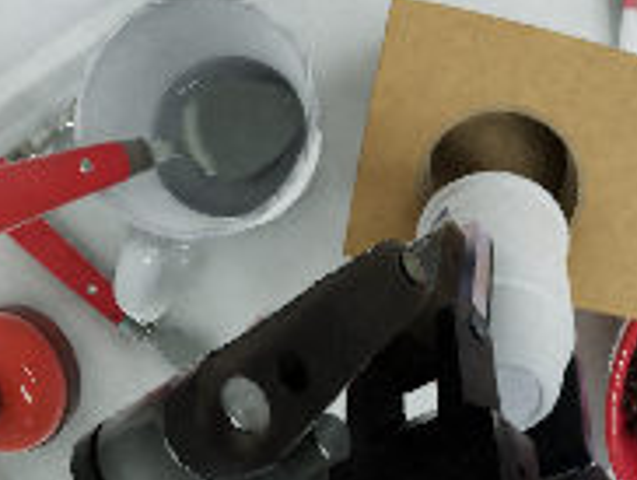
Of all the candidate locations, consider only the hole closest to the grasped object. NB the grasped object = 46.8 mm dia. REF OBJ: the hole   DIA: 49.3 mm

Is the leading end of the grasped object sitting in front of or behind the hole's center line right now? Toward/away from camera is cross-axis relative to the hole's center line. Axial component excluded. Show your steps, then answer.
Leading end at [492, 240], hole at [500, 188]
Gap along the axis ≈ 8.1 mm
Pushed straight in, it lands at [492, 231]
Its miss has a component of 42.6 px away from the viewer
Scale that way ≈ 3.01 px/mm
Offset = 42.6 / 3.01 = 14.2 mm
So: behind
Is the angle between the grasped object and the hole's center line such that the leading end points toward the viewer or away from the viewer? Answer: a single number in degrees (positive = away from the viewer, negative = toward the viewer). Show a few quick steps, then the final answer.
If it were straight, the grasped object would be seen about 20° from end-on
It's seen about 28° from end-on
Its back end leans 28 - 20 = 8° away from the viewer, so its leading end points toward the viewer
So: -8
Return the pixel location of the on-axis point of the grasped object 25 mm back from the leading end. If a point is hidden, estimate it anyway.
[494, 283]
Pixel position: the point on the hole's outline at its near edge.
[496, 111]
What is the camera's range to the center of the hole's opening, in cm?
20.3 cm
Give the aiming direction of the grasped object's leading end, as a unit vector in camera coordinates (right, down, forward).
[0.01, -0.51, 0.86]
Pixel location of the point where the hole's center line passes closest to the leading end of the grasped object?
[501, 195]
